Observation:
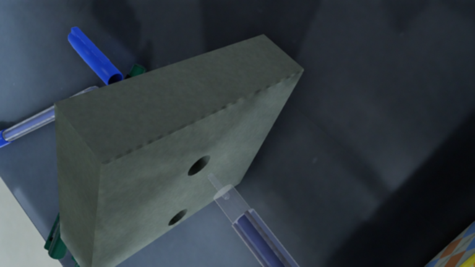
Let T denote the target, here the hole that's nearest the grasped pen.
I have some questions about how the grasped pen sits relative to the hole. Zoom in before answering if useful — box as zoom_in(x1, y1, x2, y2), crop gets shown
zoom_in(160, 110, 310, 260)
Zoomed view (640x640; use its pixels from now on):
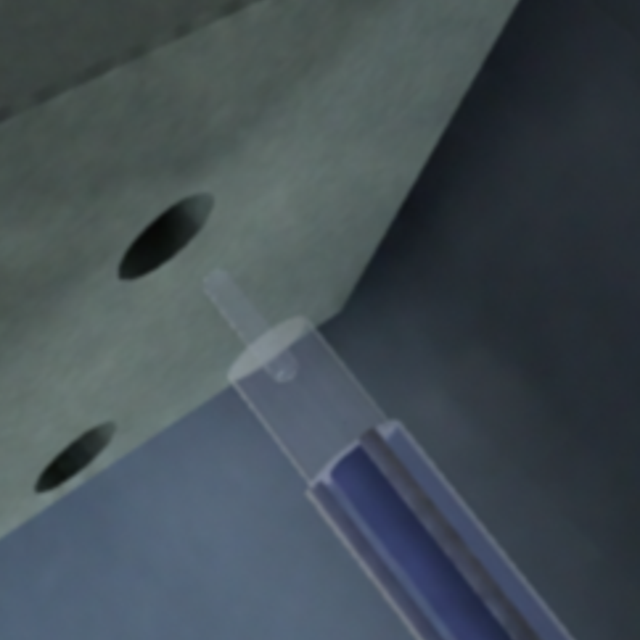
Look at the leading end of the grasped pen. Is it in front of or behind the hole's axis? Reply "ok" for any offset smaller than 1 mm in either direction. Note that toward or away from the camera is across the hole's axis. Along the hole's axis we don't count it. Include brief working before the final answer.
Leading end at x=210, y=273, hole at x=167, y=236
Gap along the axis ≈ 6.9 mm
Pushed straight in, it lands at x=155, y=212
Its miss has a component of 25.8 px toward the viewer
Scale that way ≈ 4.04 px/mm
Offset = 25.8 / 4.04 = 6.4 mm
So: in front
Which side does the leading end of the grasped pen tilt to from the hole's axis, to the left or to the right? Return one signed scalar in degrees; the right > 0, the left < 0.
4
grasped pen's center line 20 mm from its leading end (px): x=365, y=472
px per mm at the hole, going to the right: 12.0
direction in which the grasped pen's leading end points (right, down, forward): [-0.61, -0.71, 0.35]
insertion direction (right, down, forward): [-0.66, -0.68, 0.32]
